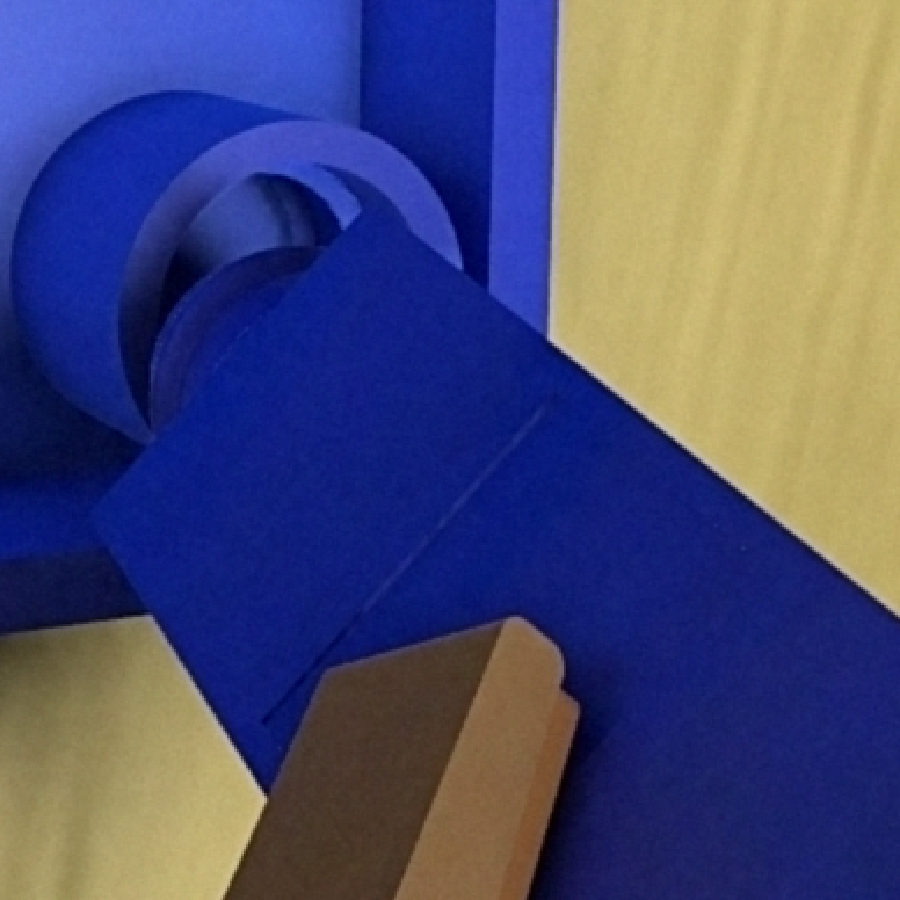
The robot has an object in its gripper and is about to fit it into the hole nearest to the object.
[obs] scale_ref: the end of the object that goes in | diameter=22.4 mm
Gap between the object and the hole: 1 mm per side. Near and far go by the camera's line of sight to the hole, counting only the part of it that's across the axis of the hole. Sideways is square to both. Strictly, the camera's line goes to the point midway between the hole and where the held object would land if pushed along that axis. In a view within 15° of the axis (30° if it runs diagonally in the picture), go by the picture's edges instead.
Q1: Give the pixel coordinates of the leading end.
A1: x=271, y=366

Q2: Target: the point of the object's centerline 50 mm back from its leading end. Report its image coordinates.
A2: x=503, y=615

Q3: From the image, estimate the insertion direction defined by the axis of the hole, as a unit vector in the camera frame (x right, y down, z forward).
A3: [-0.50, -0.15, 0.85]

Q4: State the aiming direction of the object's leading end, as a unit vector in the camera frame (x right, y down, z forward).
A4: [-0.37, -0.28, 0.89]

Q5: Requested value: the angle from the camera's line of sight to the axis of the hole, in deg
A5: 28°

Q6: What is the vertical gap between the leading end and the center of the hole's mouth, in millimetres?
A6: 4 mm

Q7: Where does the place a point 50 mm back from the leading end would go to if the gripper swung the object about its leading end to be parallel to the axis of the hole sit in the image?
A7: x=603, y=512

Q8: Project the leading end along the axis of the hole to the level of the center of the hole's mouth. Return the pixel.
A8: x=250, y=357

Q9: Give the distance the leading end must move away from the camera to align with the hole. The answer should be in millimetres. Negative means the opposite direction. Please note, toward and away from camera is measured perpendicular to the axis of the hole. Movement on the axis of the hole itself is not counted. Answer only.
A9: 2

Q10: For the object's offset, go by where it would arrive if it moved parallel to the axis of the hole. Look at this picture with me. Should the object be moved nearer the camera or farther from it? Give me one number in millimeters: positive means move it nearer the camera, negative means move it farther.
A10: -2 mm

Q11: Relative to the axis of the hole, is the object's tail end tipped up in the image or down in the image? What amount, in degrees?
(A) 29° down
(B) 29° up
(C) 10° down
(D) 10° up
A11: C

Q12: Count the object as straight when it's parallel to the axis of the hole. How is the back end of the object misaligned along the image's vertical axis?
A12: Tilted down

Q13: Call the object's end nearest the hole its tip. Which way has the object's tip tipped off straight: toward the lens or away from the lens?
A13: Away from the lens, by 4°.

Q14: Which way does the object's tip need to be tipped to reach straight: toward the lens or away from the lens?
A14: Toward the lens, by 4°.
